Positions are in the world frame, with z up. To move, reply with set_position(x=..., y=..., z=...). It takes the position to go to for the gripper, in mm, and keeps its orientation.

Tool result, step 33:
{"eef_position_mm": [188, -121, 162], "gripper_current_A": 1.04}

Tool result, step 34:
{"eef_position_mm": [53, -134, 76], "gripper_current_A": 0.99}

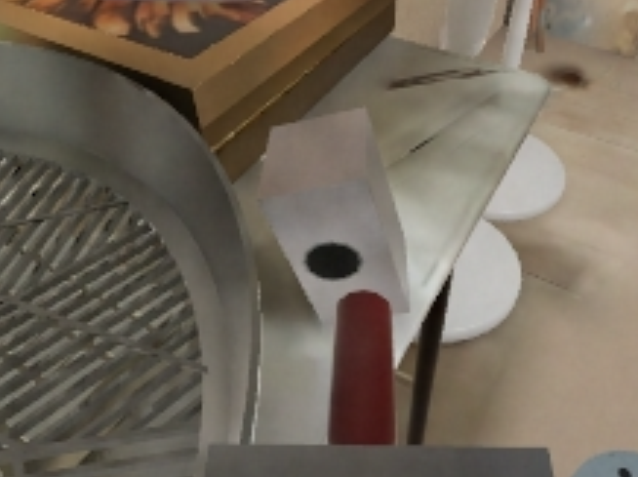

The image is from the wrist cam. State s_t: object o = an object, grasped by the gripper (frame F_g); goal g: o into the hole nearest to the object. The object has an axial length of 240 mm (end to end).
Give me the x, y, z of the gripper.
[53, -134, 76]

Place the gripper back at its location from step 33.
set_position(x=188, y=-121, z=162)
